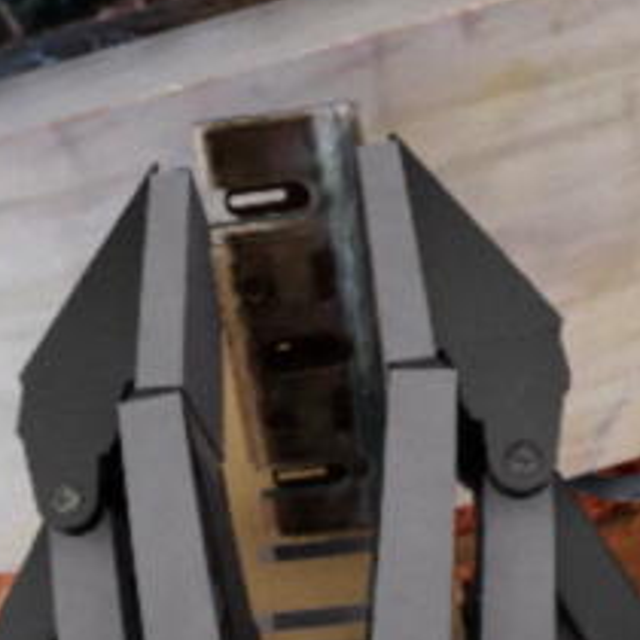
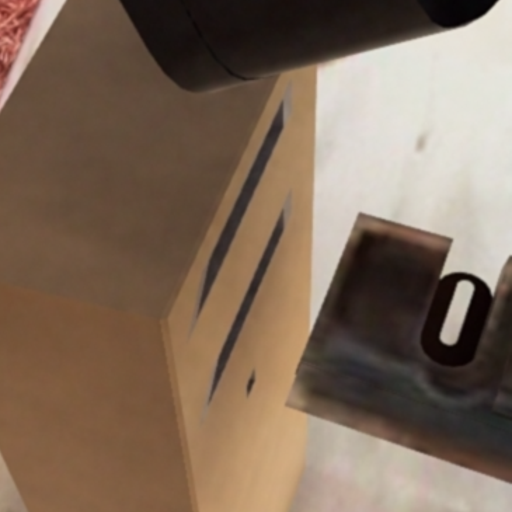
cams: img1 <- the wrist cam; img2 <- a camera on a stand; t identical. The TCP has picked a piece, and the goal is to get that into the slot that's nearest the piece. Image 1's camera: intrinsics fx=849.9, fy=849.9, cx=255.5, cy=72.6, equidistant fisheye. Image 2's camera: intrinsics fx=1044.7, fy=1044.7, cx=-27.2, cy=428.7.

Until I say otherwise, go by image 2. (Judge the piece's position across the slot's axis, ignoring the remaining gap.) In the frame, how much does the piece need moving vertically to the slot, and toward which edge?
2 mm, toward the bottom edge

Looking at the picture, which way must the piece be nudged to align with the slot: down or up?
Down

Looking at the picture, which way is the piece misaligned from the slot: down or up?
Up

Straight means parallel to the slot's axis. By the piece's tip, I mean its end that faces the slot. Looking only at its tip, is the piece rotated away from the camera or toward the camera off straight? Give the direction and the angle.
Toward the camera, 8.1°

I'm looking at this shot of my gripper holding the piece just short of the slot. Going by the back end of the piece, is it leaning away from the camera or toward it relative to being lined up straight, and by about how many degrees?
Away from the camera, 8.1°

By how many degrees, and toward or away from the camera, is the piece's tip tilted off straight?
8.1 degrees, toward the camera.

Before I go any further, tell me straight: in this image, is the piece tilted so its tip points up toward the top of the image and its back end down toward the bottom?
Yes

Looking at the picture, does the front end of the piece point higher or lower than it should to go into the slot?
higher

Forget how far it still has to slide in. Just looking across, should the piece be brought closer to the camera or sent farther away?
farther away

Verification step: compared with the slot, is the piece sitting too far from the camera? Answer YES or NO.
NO

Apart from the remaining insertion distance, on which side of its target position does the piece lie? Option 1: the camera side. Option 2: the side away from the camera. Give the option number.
1
